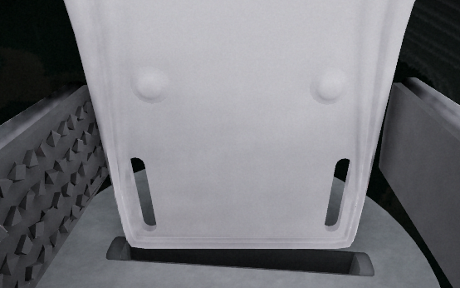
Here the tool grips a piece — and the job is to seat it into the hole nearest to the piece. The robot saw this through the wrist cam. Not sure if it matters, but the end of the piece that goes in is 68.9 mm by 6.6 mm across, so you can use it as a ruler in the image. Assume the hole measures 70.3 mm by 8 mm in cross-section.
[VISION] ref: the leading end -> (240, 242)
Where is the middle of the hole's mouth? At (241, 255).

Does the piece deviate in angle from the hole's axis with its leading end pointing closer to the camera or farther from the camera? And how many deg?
Closer, 1 degree
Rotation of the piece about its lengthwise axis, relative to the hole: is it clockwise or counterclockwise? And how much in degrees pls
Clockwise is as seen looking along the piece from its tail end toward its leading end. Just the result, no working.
Counterclockwise, 1 degree
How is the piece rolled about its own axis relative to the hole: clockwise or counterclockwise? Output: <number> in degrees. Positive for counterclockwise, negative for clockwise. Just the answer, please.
1
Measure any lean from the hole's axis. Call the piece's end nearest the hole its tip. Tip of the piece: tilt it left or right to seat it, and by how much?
Left by 3°
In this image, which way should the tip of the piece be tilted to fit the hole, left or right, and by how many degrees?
Left, 3 degrees
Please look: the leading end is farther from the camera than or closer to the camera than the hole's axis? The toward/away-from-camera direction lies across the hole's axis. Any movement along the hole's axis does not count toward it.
Farther
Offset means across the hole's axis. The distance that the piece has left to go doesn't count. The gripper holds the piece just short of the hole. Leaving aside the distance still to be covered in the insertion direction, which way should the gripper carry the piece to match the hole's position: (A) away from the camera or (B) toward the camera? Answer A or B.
B
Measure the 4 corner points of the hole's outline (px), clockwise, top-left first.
(127, 238), (355, 253), (362, 274), (118, 258)
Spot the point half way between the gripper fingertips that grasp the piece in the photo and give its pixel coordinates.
(244, 127)
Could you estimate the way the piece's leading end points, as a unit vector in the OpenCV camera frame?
[-0.01, 0.89, 0.46]
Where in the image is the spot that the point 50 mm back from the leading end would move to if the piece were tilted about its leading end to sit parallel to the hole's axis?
(252, 86)
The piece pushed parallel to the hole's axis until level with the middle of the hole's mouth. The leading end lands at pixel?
(240, 248)
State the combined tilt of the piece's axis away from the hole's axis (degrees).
4 degrees
